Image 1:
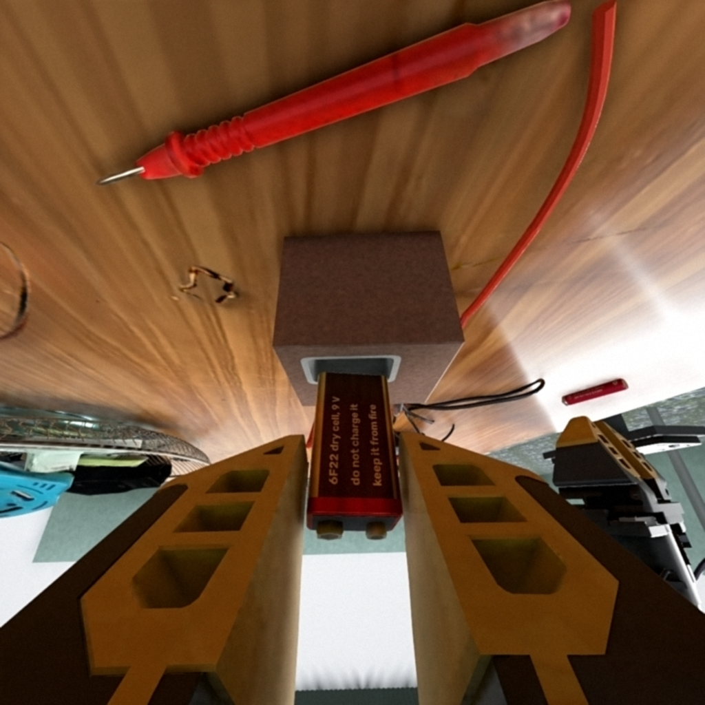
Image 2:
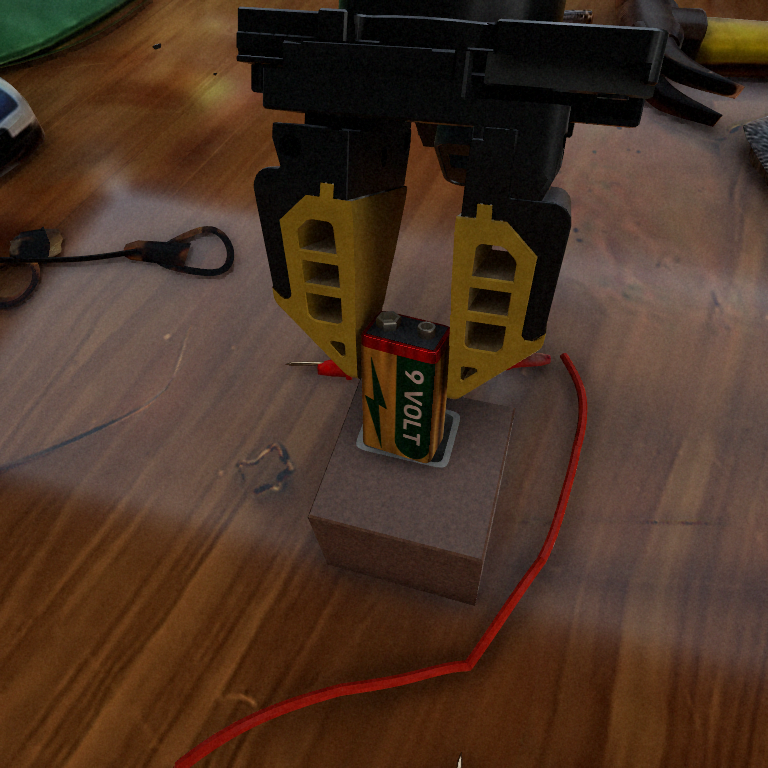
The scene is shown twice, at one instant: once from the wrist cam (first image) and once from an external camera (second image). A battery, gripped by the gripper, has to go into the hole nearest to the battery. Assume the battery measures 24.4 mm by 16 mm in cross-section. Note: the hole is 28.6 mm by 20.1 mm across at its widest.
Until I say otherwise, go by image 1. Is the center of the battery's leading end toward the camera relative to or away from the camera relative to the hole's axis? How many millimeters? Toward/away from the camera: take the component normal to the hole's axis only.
away, 6.1 mm

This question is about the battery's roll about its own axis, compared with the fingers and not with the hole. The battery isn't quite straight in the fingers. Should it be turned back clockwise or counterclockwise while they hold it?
It should be turned back counterclockwise, 6.7 degrees.

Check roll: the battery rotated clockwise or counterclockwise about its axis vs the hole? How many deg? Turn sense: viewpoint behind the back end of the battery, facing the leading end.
clockwise, 6.5°

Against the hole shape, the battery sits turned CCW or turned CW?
CW

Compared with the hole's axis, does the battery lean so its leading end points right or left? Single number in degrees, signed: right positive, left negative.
+0.7

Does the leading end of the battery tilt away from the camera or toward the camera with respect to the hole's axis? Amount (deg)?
away, 16.8°

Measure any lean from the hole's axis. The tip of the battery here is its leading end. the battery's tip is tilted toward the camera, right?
no
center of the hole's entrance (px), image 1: [351, 371]
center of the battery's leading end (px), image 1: [351, 386]
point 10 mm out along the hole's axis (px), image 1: [351, 398]
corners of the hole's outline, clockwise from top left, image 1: [306, 359], [395, 357], [388, 380], [313, 382]
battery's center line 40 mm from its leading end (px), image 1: [352, 502]
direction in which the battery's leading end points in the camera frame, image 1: [-0.01, -0.72, 0.70]
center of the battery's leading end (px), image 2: [403, 440]
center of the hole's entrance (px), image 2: [408, 430]
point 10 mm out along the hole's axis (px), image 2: [407, 415]
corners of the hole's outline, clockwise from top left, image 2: [377, 398], [454, 414], [441, 464], [361, 445]
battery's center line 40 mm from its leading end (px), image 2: [406, 344]
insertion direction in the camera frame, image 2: [0.07, 0.57, 0.82]
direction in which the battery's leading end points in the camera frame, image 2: [-0.01, 0.78, 0.63]
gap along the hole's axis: 3.3 mm
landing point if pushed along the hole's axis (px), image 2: [403, 445]
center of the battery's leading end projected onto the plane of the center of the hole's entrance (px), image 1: [351, 377]
